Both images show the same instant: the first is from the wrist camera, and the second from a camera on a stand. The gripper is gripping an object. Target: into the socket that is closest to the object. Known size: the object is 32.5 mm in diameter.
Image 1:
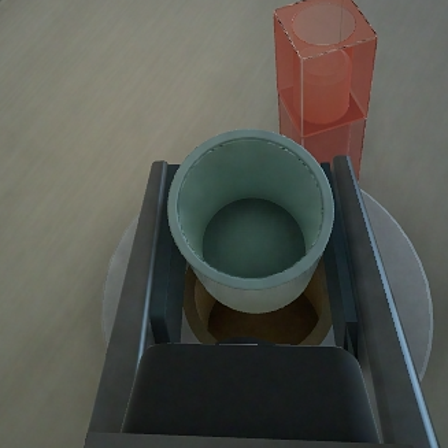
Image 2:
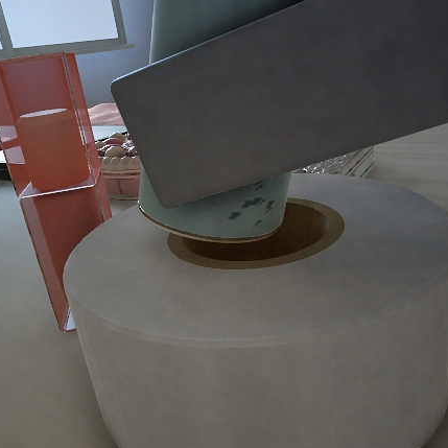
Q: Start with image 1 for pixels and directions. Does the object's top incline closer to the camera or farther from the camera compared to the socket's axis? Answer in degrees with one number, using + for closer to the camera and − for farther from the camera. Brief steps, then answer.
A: Bottom at (253, 250)
30 mm back along its center line: (250, 225)
If it were straight, that would be at (245, 192)
The difference has a component of 31.3 px closer to the camera
At about 3.9 px/mm, that's 31.3 / 3.9 = 8.0 mm
Its top leans asin(8.0 / 30) = 15° that way, so its bottom points farther from the camera
So: 15

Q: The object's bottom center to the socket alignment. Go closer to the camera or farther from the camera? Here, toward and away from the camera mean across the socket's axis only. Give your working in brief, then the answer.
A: Image 1: bottom at (253, 250), socket at (257, 291)
Image 2: bottom at (210, 214), socket at (254, 227)
Let g be the gap along the axis, d the offset away from image 1's camera, and s the offset to the right in image 1
s ≈ 0.3 mm
In image 1 it looks 10.5 mm out along the axis: 0.38 g + 0.92 d = 10.5
In image 2 it looks 4.0 mm out along the axis: 0.92 g + 0.39 s = 4.0
Solving: g = 4.2 mm, d = 9.7 mm
So: closer
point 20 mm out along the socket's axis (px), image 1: (253, 257)
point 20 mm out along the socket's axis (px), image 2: (244, 140)
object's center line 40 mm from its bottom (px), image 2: (237, 23)
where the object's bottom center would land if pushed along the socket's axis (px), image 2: (212, 231)
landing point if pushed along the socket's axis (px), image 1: (254, 257)

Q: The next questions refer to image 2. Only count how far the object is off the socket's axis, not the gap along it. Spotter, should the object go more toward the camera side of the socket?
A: Yes

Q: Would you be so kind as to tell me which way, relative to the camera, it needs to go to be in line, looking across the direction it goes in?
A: Toward the camera

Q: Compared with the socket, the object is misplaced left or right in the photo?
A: Left

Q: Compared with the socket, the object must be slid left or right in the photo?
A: Right

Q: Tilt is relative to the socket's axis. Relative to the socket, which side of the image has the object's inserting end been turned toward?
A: Left

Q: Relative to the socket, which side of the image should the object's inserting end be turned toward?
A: Right
